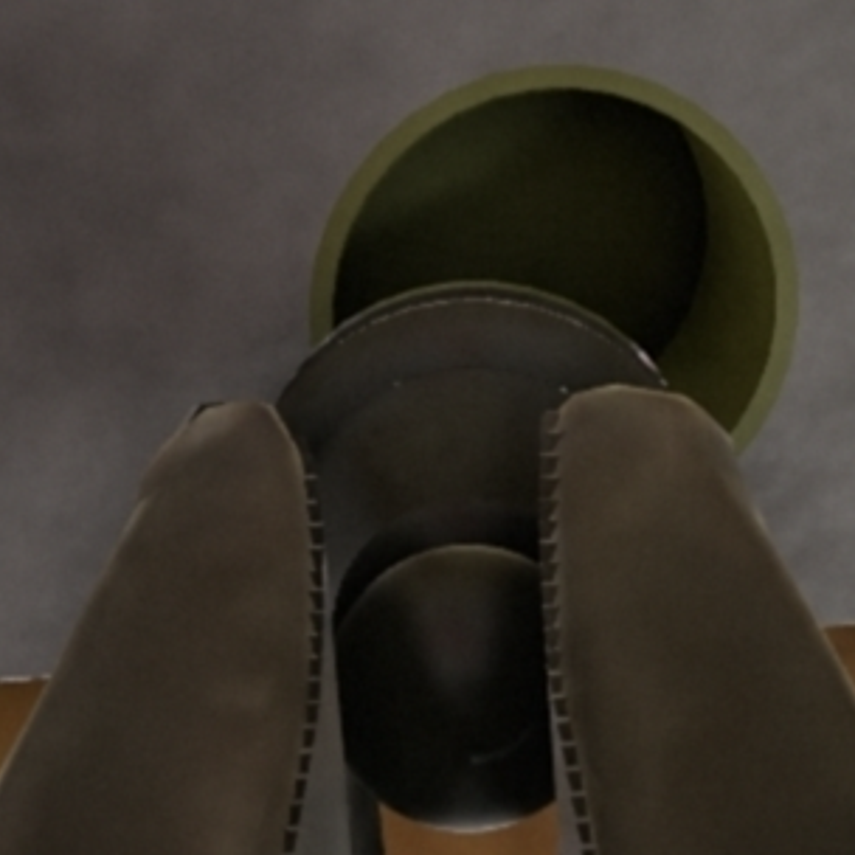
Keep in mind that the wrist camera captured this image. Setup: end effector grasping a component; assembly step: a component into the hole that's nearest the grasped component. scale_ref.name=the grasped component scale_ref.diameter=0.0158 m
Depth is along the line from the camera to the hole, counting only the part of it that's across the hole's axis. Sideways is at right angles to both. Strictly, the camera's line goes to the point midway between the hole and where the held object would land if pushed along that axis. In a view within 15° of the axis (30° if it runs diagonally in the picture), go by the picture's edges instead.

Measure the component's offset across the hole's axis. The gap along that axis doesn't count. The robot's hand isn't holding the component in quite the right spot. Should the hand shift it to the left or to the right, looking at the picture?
It should shift it to the right.
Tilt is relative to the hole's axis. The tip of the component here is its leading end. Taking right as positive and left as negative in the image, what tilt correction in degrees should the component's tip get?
-8°
